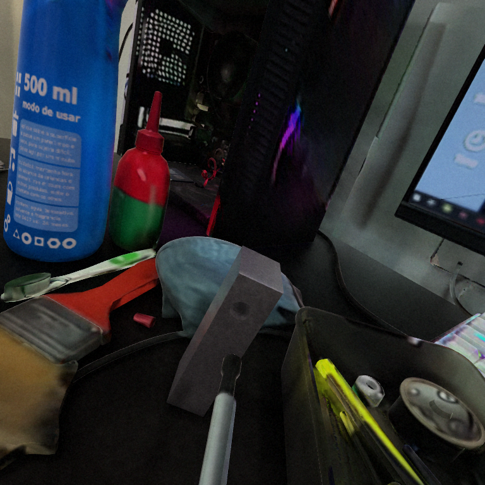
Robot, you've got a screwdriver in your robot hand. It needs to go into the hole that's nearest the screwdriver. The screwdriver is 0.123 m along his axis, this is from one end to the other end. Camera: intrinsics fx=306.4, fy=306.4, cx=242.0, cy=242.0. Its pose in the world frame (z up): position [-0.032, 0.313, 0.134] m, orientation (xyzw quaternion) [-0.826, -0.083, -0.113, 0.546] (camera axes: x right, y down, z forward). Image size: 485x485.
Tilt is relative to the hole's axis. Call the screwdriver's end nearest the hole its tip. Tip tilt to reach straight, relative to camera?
5° away from the camera.
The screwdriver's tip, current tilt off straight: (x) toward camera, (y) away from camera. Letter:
x
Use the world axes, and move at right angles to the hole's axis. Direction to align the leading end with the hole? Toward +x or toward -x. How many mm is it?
+x, 1 mm
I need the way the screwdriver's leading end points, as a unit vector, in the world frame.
[0.06, 0.99, 0.09]
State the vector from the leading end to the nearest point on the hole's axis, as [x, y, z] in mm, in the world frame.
[1.0, 0.0, 0.2]
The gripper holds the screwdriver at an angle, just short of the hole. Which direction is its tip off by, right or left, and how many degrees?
Right, 2 degrees
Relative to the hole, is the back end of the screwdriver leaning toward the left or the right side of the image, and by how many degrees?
Toward the left side, 2 degrees
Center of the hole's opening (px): (240, 311)
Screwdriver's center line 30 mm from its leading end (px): (216, 462)
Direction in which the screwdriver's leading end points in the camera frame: [0.10, -0.45, 0.89]
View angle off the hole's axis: 35°
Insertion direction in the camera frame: [0.05, -0.38, 0.92]
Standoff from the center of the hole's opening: 26 mm
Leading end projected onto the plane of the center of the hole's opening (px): (238, 310)
